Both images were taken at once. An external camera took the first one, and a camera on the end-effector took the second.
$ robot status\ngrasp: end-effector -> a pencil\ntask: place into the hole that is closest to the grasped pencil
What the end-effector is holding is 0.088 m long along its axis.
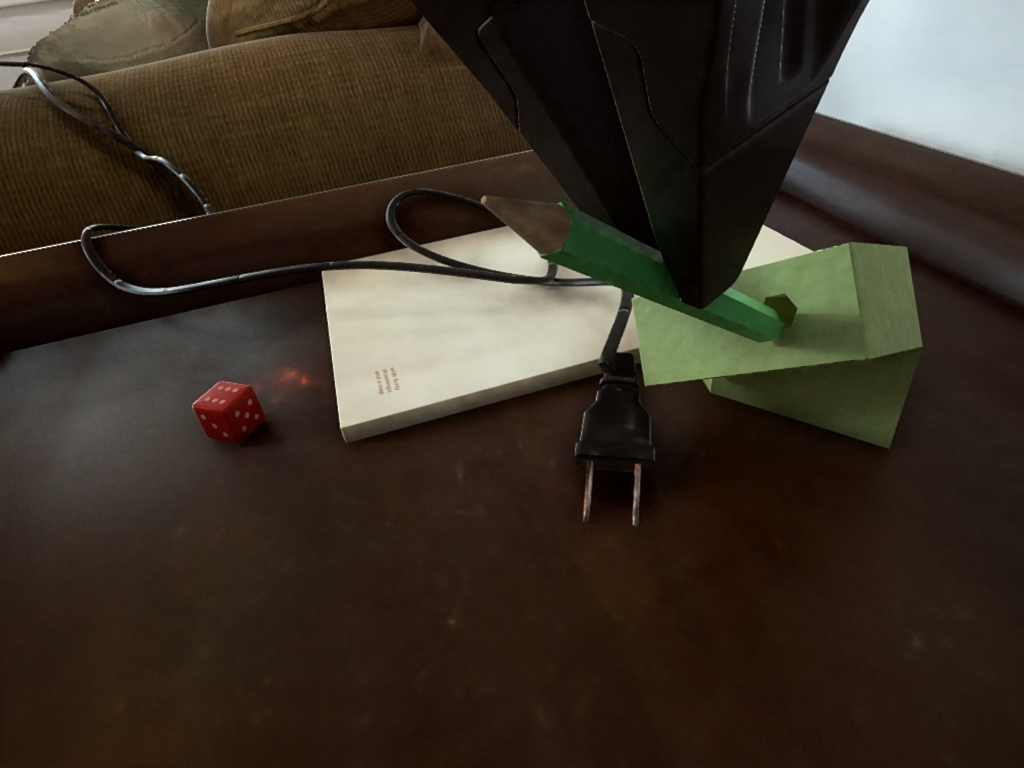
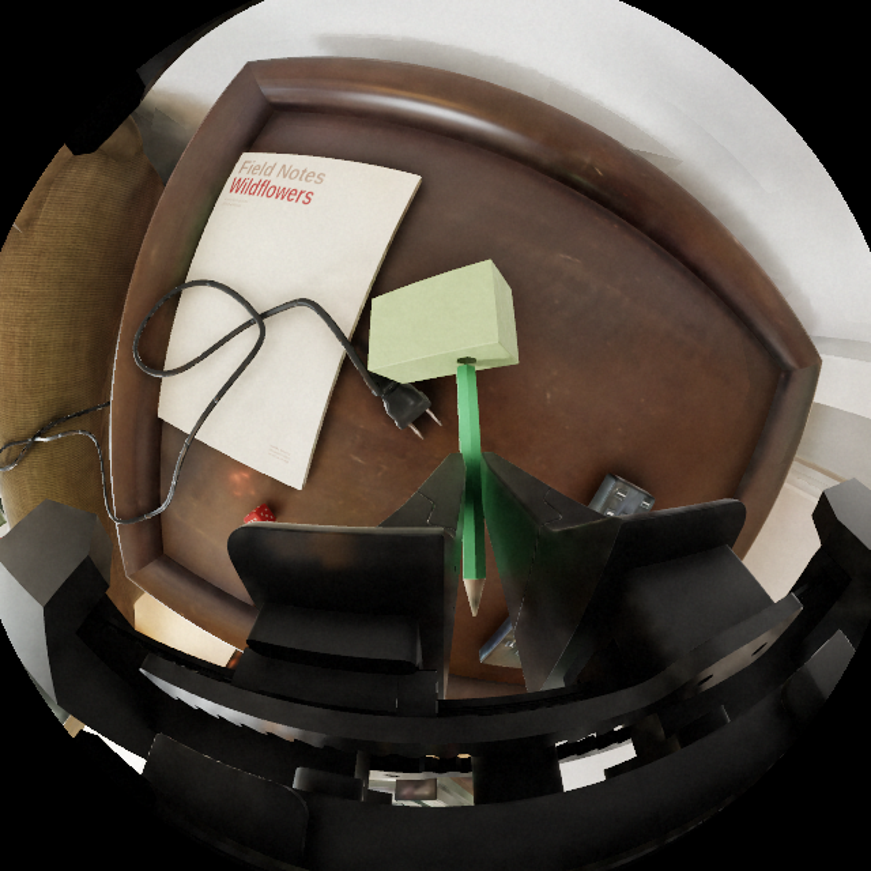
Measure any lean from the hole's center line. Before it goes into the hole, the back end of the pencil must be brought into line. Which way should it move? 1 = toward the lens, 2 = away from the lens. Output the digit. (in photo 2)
2
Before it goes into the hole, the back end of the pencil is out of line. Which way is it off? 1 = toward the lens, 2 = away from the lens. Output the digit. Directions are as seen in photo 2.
1
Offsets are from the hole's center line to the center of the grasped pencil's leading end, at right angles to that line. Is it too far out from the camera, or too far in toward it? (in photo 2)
Too far out from the camera, 3.3 mm.
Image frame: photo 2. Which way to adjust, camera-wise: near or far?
Near.
